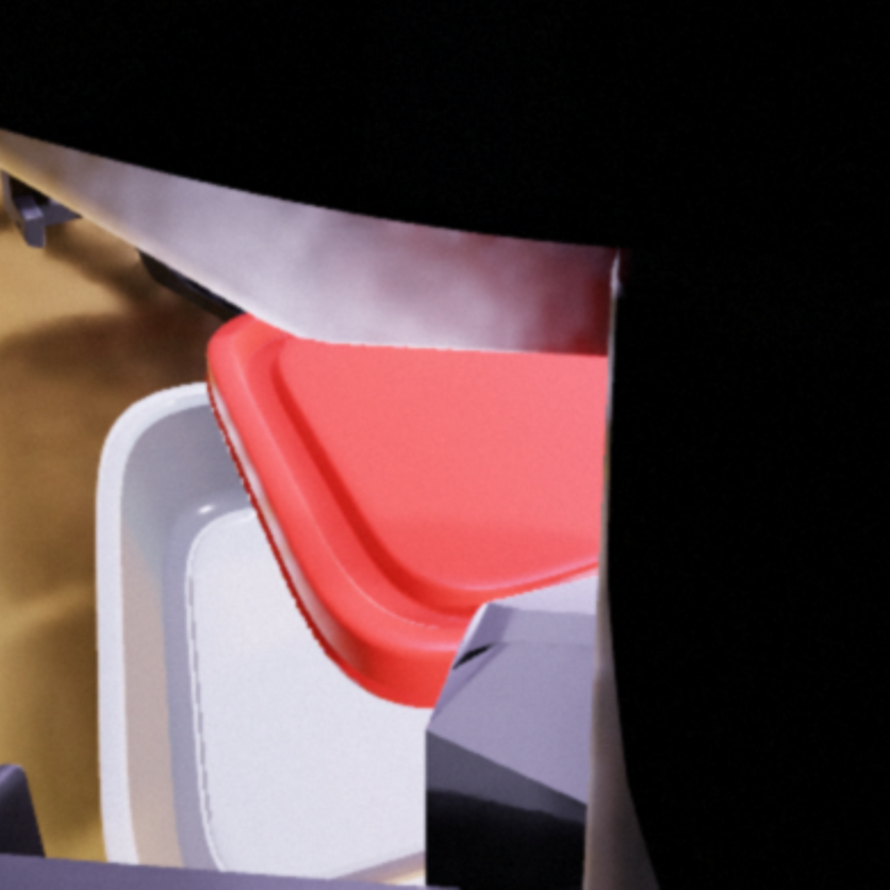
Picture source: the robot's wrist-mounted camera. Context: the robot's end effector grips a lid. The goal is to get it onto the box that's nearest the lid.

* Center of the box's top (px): [358, 594]
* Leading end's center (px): [510, 423]
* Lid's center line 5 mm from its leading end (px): [510, 405]
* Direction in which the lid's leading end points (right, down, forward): [-0.06, 0.85, 0.52]
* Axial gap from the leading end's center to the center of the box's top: 53.4 mm
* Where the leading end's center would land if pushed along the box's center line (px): [472, 530]

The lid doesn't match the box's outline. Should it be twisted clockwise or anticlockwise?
clockwise

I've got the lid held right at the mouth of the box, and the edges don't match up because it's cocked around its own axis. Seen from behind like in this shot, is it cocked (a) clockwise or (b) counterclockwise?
b

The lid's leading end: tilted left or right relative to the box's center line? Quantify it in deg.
Right, 15°

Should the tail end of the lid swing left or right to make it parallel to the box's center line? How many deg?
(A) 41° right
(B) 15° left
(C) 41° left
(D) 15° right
D

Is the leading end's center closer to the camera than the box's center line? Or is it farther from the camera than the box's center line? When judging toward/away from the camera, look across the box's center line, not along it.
Farther

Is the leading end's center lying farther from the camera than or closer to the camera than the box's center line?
Farther

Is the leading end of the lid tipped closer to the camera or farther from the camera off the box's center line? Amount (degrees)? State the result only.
Closer, 21°

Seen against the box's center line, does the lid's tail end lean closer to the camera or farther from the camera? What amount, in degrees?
Farther, 21°

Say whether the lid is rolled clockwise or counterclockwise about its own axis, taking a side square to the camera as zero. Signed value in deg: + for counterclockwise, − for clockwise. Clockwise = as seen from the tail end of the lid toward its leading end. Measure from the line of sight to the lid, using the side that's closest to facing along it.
25
